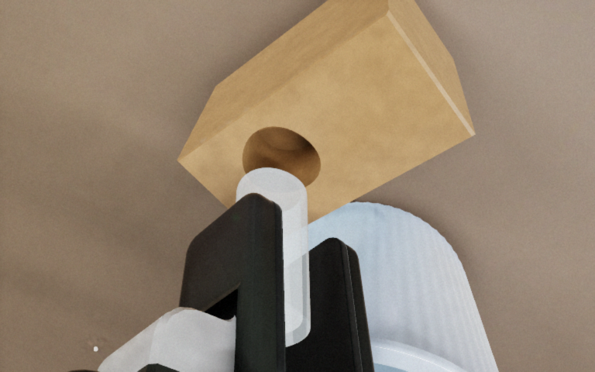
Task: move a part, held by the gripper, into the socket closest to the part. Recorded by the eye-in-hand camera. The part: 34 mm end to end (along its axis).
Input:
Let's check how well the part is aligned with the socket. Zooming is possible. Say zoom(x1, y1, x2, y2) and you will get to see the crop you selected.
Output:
zoom(200, 90, 400, 290)
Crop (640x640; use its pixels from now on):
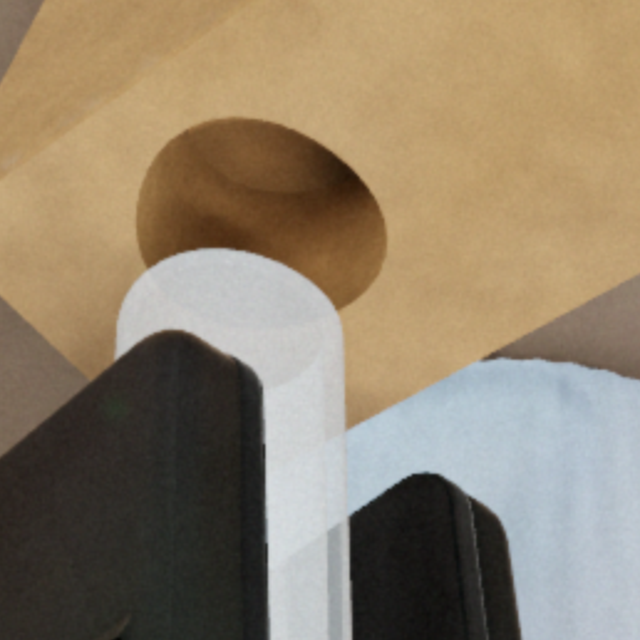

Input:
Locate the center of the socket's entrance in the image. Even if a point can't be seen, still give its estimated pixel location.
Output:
[256, 230]

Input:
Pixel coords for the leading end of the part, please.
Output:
[226, 332]

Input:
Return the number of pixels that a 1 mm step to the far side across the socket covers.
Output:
11.8

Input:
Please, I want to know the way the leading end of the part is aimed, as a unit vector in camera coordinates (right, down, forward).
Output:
[-0.03, -0.69, 0.72]

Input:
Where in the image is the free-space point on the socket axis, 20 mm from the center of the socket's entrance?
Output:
[210, 418]

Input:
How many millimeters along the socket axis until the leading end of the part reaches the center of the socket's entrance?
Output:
3.6 mm

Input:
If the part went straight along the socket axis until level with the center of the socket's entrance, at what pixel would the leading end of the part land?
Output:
[234, 302]

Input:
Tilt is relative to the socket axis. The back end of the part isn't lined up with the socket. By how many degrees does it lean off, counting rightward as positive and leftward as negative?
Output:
+9°

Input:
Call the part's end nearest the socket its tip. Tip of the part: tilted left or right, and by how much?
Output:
Left by 9°

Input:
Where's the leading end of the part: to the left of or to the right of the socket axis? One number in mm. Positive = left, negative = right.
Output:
0.3

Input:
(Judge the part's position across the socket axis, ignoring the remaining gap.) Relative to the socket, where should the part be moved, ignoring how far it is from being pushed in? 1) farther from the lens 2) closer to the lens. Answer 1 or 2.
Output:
2

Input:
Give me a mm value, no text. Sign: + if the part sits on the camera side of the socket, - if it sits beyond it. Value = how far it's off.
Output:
-6.6

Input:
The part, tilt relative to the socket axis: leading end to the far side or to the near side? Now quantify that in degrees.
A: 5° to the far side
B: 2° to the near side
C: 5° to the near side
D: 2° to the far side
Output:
C

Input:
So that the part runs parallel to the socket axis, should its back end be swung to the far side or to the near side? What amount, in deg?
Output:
5° to the near side
